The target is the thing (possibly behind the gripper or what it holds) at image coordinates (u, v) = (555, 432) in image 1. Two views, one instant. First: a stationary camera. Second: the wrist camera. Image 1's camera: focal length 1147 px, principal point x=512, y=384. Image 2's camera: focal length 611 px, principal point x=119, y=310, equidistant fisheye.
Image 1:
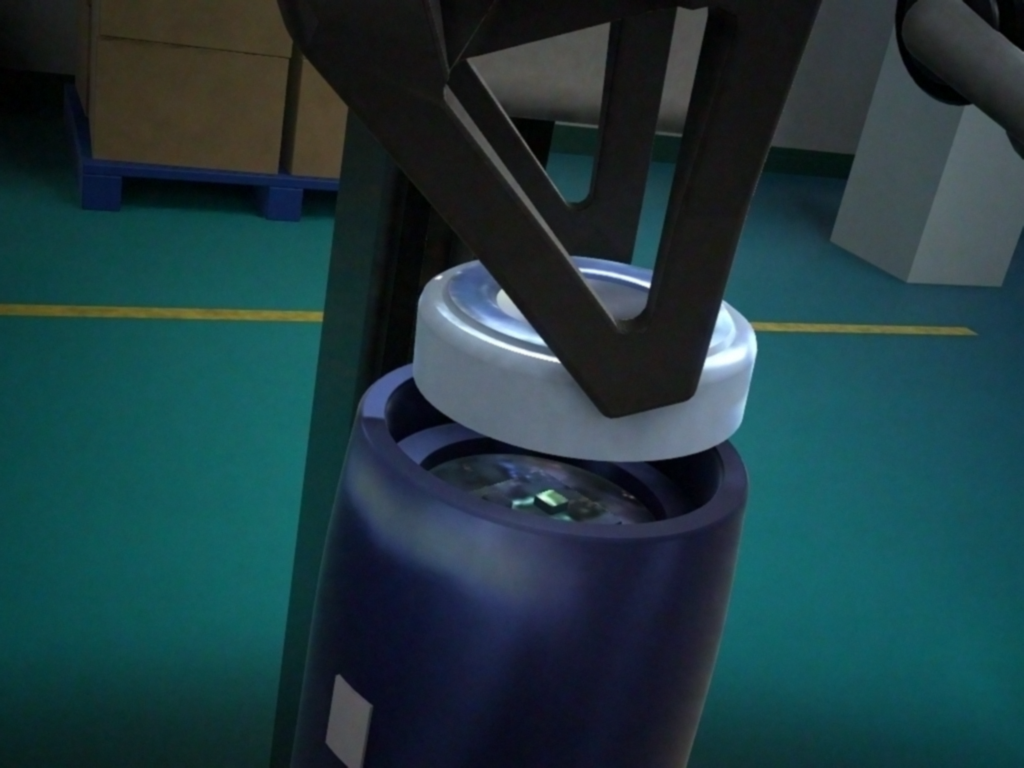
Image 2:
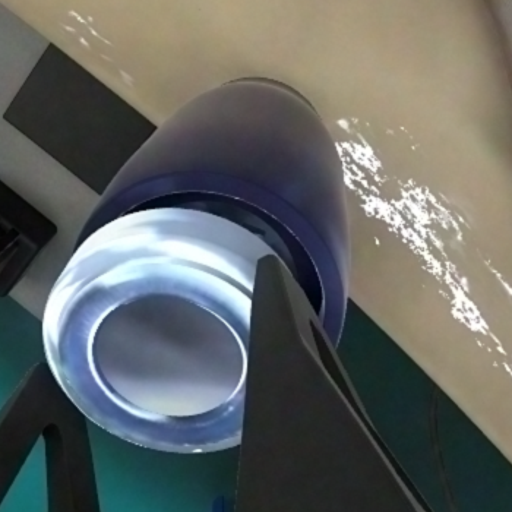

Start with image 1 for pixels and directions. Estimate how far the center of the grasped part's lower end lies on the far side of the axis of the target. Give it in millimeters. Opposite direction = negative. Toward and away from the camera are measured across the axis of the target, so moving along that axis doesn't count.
3.0
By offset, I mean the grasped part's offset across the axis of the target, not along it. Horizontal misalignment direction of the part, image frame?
right
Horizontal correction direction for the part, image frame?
left
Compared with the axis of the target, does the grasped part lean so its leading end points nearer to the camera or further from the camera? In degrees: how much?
Further, 1°
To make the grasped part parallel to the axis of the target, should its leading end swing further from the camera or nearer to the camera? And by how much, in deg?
Nearer, 1°
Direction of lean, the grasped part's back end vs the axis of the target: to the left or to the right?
Left
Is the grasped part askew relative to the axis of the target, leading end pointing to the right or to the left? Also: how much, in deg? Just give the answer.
Right, 4°
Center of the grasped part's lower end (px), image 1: x=578, y=382
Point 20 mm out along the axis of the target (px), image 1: x=577, y=331
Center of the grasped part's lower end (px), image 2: x=179, y=324
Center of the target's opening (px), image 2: x=200, y=309
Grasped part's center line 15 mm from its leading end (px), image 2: x=167, y=362
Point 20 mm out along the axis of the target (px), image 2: x=185, y=353
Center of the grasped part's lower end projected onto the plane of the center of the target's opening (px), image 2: x=187, y=305
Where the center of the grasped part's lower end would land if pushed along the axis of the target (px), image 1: x=567, y=428
